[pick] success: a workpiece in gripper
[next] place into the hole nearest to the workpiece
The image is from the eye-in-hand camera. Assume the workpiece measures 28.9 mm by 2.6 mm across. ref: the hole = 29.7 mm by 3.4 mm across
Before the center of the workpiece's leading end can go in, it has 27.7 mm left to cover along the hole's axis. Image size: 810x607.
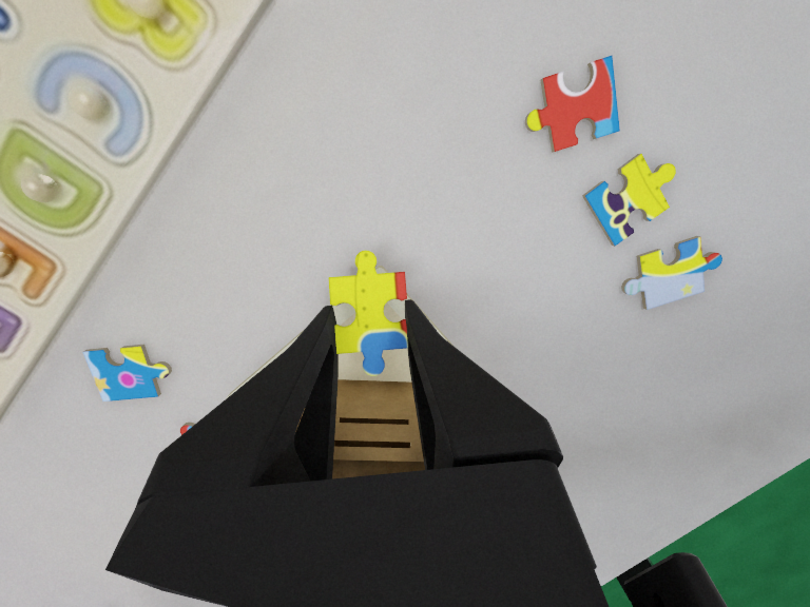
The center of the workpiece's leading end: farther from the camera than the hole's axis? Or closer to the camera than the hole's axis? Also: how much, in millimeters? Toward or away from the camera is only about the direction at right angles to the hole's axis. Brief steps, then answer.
Leading end at (374, 375), hole at (372, 444)
Gap along the axis ≈ 27.7 mm
Pushed straight in, it lands at (372, 437)
Its miss has a component of 6.6 px farther from the camera
Scale that way ≈ 1.72 px/mm
Offset = 6.6 / 1.72 = 3.8 mm
Final answer: Farther, 3.8 mm

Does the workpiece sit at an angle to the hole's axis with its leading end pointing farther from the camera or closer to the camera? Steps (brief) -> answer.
If it were straight, the workpiece would be seen about 61° from end-on
It's seen about 83° from end-on
Its rear end leans 83 - 61 = 22° farther from the camera, so its leading end points closer to the camera
Final answer: Closer

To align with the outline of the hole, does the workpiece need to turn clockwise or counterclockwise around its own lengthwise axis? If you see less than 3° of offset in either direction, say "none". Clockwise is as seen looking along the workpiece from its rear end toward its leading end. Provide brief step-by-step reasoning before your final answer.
Across its leading end, its midline runs from (366, 376) to (382, 375)
Matched to the hole, that would run from (366, 376) to (382, 375)
So it's rolled about 0°
Final answer: none

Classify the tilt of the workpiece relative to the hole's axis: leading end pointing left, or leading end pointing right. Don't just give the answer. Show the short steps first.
Leading end at (374, 375)
30 mm back along its center line: (368, 296)
If it were straight, that would be at (377, 299)
The difference has a component of 9.5 px left
At about 2.76 px/mm, that's 9.5 / 2.76 = 3.4 mm
Its rear end leans asin(3.4 / 30) = 7° that way, so its leading end points right
Final answer: Right

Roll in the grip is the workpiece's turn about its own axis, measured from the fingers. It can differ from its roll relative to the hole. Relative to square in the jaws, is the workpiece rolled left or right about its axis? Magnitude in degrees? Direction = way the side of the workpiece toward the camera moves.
0°

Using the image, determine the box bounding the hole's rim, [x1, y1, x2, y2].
[333, 440, 410, 448]

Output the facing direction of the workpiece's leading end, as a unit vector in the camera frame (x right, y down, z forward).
[0.08, 0.99, -0.07]

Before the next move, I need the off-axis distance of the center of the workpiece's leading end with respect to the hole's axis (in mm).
3.8 mm
